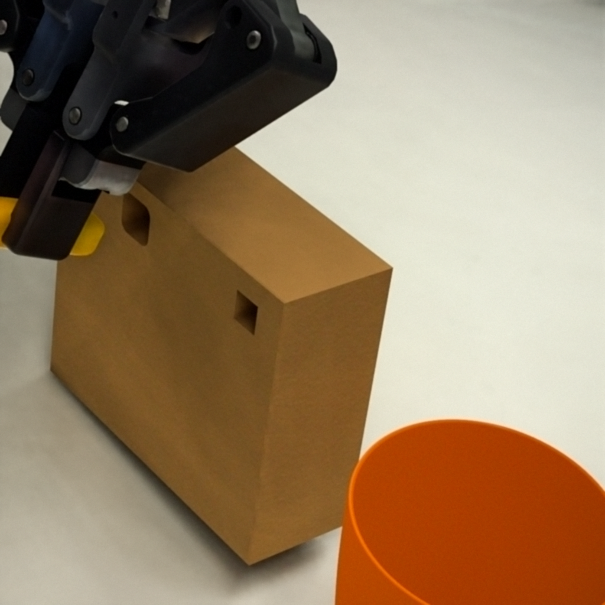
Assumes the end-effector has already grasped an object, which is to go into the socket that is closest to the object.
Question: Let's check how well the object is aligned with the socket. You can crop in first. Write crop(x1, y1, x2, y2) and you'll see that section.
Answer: crop(20, 110, 240, 330)
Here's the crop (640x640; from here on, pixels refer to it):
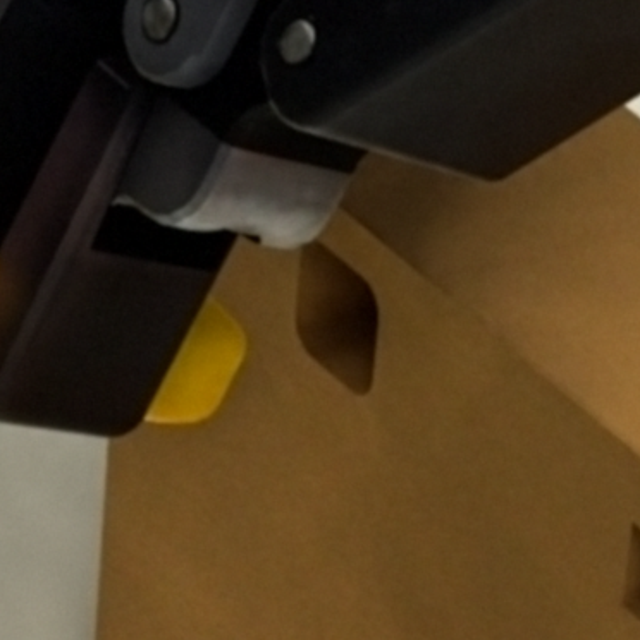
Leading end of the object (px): (210, 354)
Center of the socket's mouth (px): (336, 317)
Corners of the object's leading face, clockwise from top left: (205, 279), (262, 340), (215, 429), (159, 368)
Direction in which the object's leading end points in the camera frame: [0.66, 0.05, 0.75]
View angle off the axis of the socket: 59°
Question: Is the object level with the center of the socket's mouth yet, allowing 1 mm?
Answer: No
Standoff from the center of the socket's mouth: 15.2 mm
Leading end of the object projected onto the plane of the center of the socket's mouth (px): (335, 319)
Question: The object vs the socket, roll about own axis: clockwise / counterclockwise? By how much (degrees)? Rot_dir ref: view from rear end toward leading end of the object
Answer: 6° clockwise
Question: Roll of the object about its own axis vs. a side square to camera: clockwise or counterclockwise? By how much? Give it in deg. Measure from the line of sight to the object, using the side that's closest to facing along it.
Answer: 30° clockwise
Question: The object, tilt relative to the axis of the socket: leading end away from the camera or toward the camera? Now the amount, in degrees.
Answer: 15° away
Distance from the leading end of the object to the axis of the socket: 0.3 mm
